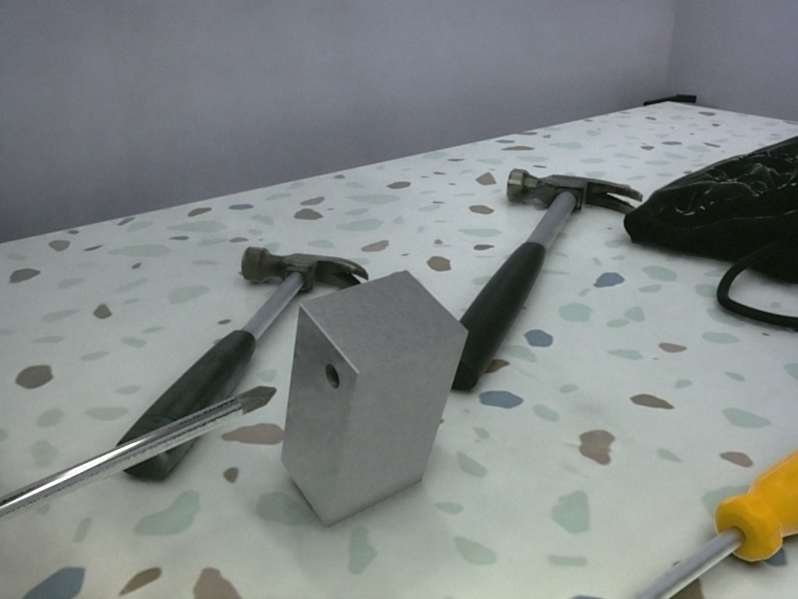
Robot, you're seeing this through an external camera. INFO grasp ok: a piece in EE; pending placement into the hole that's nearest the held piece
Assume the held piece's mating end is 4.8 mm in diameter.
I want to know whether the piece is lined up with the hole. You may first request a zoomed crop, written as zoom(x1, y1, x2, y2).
zoom(170, 260, 400, 490)
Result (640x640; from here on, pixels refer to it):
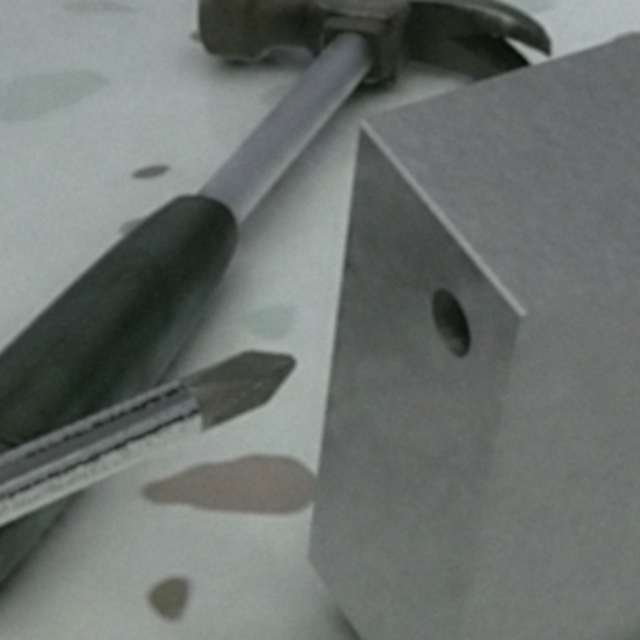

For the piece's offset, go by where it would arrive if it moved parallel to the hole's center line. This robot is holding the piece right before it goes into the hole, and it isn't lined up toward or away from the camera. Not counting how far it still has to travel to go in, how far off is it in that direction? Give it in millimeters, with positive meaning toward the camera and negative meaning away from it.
+4 mm

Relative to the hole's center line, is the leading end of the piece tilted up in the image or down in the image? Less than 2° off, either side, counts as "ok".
Up

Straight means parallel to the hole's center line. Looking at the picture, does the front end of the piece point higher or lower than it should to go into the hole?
higher

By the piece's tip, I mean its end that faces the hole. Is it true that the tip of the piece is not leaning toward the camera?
Yes
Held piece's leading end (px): (293, 360)
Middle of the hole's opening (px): (451, 323)
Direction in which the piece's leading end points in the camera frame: [0.73, -0.29, 0.61]
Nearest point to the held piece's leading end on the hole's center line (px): (283, 386)
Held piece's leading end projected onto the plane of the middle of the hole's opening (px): (462, 297)
